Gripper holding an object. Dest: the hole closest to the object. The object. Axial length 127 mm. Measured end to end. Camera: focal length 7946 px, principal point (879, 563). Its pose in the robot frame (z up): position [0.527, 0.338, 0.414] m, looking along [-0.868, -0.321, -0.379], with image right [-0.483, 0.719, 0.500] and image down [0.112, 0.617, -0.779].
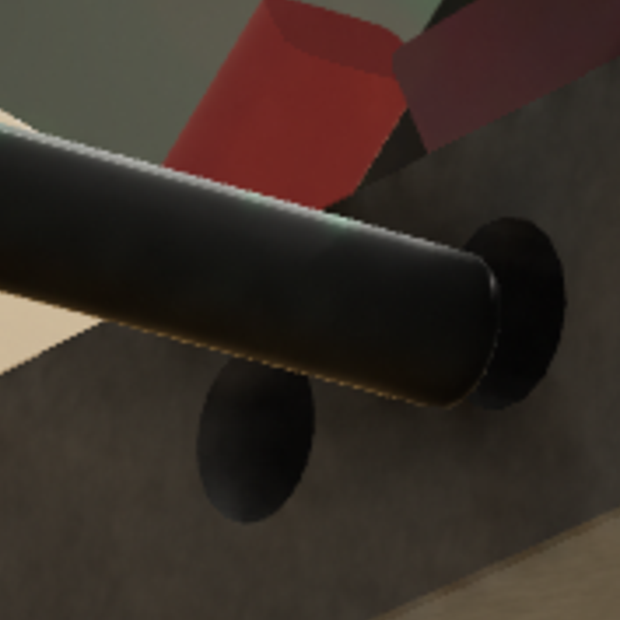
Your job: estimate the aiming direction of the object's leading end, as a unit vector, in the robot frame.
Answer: [-0.79, 0.61, 0.08]

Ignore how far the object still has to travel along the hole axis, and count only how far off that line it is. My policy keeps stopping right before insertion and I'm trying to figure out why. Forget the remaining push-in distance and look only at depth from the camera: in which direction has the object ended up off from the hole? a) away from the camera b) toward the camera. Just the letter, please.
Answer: a

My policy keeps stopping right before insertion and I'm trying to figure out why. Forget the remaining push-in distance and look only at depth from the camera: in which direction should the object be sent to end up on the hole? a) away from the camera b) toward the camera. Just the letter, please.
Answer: b

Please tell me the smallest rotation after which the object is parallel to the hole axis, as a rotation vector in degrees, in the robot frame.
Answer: [-2, -4, 16]

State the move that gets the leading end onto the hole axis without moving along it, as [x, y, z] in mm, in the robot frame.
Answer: [-0.1, -0.2, 2.2]

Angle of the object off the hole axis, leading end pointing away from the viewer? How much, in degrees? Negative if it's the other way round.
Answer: -16.0

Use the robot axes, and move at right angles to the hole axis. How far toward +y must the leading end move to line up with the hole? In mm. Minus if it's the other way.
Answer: 0

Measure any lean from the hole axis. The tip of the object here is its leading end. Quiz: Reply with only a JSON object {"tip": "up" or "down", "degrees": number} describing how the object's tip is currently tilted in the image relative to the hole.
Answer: {"tip": "down", "degrees": 3.7}

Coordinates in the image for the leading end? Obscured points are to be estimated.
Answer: (474, 337)

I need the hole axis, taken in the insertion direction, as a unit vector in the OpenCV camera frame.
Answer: [0.72, 0.13, 0.68]

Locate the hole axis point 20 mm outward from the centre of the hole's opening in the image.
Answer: (272, 267)

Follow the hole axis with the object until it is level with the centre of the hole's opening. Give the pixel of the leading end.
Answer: (487, 340)

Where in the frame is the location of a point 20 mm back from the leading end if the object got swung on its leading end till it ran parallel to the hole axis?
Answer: (244, 291)
